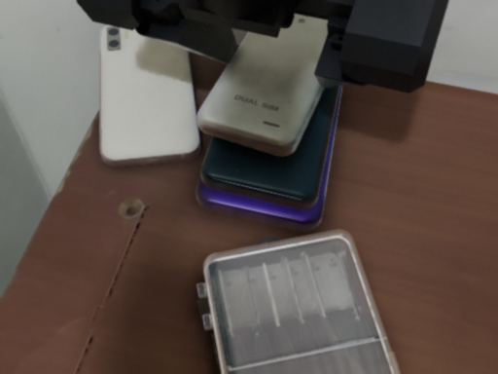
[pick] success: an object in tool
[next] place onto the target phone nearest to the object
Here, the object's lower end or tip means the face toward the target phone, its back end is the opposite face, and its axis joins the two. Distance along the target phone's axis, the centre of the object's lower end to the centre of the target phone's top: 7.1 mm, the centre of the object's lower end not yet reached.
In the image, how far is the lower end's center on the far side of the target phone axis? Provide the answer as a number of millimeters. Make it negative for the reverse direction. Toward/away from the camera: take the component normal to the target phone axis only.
18
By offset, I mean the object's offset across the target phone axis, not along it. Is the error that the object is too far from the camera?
Yes
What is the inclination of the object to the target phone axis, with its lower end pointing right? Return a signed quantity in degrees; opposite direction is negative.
5
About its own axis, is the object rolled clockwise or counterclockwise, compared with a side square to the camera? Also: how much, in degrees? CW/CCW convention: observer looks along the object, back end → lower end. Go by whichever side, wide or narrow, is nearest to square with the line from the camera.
20° clockwise
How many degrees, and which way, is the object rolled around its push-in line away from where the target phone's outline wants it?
9° clockwise.
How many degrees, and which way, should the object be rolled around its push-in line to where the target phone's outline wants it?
9° counterclockwise.
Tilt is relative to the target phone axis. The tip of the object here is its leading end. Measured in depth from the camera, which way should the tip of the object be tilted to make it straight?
Away from the camera
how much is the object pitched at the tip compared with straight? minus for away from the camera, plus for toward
+3°
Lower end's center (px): [280, 72]
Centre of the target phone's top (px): [280, 101]
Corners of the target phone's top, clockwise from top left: [253, 21], [347, 39], [315, 202], [198, 177]
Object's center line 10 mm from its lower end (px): [280, 60]
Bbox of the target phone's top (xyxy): [198, 21, 347, 202]
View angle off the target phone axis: 43°
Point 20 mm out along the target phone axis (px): [283, 78]
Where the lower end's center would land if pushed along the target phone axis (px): [279, 80]
